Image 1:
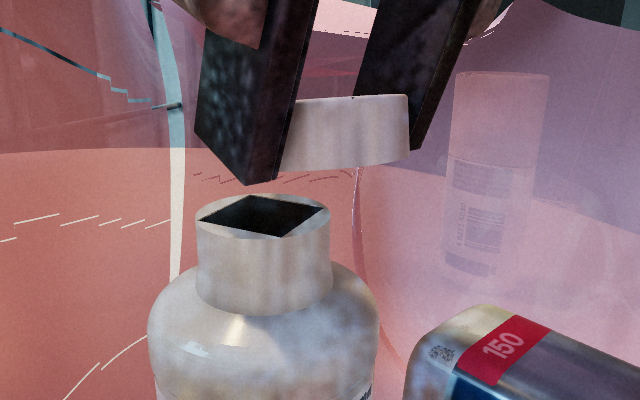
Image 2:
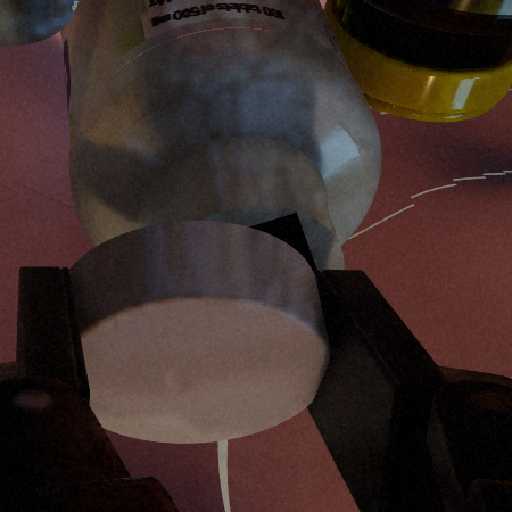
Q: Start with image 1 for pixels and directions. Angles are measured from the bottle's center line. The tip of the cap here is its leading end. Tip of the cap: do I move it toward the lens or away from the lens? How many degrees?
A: Away from the lens, 8°

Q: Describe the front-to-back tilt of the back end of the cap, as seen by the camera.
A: Leaning away from the camera

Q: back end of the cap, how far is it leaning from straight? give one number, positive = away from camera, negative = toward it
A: +8°

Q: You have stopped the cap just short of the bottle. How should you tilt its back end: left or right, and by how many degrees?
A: Right, 4°

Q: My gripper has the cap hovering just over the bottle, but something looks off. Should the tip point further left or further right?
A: Further left.

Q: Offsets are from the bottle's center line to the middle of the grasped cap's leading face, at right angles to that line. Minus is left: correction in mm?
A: -13.4 mm

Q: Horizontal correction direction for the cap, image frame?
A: left

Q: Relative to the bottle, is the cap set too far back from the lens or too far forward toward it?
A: Too far back from the lens, 2.9 mm.

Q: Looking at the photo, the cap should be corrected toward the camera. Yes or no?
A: Yes

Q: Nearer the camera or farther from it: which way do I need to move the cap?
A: Nearer the camera.
